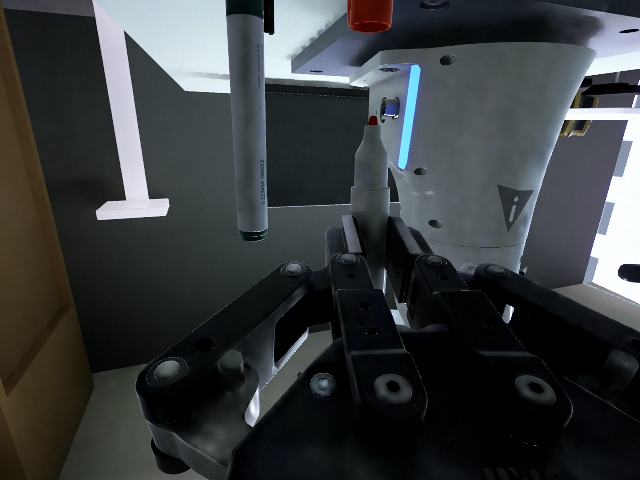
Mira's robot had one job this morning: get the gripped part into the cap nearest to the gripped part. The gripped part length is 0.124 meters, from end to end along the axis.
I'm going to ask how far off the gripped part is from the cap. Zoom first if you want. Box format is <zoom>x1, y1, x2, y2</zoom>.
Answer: <zoom>300, 0, 560, 260</zoom>
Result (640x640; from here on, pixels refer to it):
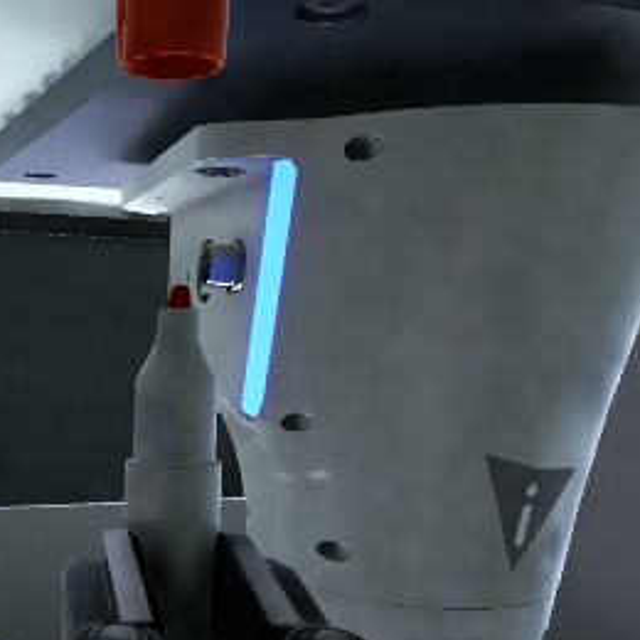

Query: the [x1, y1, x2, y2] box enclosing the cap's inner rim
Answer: [128, 53, 217, 78]

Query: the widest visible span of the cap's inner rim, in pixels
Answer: 89 px

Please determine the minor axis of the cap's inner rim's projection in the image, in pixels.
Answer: 25 px

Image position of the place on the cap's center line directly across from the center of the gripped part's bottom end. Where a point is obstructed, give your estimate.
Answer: (161, 285)

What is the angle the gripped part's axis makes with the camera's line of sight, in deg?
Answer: 84°

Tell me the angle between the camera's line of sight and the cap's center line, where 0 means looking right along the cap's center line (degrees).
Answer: 76°

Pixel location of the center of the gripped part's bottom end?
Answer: (180, 284)

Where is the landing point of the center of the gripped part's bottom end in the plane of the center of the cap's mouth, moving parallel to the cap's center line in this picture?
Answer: (193, 57)

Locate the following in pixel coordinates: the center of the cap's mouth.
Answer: (172, 66)

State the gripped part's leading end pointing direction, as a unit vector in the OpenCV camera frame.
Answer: [0.01, -0.97, -0.24]

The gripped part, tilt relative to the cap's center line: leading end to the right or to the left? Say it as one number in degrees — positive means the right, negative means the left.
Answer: -1

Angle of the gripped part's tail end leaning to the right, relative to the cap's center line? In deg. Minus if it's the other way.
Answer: 1

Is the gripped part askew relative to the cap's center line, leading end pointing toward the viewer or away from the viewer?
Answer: away

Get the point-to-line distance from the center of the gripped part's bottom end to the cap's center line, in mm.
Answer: 6.0 mm
